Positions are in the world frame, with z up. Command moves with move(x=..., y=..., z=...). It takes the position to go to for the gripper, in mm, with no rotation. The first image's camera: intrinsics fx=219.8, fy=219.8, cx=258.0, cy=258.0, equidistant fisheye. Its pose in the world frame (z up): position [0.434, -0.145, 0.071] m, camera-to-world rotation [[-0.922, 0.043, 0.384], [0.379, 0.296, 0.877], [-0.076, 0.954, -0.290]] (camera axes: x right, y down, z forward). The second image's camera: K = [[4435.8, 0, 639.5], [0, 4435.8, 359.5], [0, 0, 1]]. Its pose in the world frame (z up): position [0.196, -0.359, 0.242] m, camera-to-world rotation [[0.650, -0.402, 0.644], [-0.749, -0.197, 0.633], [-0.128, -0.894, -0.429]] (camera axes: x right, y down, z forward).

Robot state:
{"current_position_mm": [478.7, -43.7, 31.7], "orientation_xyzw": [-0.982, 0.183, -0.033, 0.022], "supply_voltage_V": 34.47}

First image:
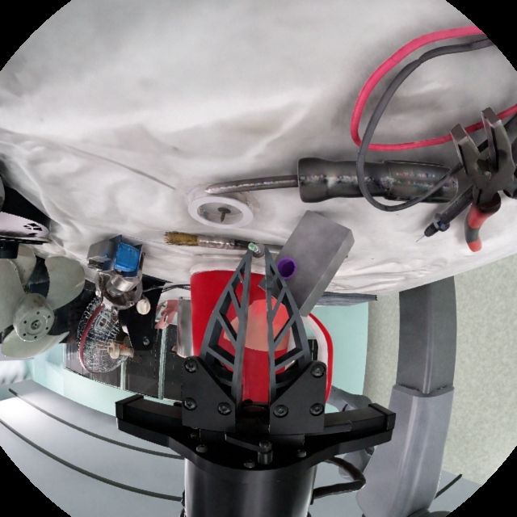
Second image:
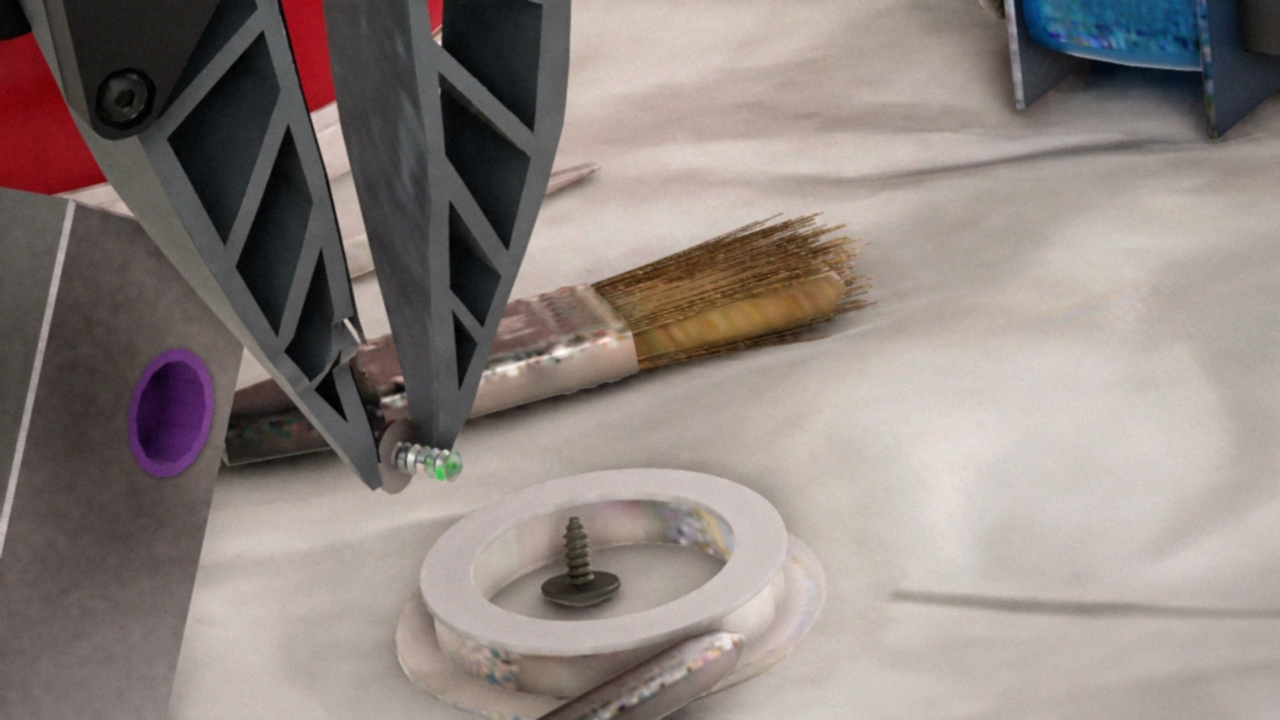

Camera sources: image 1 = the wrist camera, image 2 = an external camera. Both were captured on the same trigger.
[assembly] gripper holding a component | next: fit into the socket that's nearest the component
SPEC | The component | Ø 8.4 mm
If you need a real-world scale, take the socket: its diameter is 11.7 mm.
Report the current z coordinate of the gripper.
31.7

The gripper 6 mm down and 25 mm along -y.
move(x=478.7, y=-68.7, z=25.7)
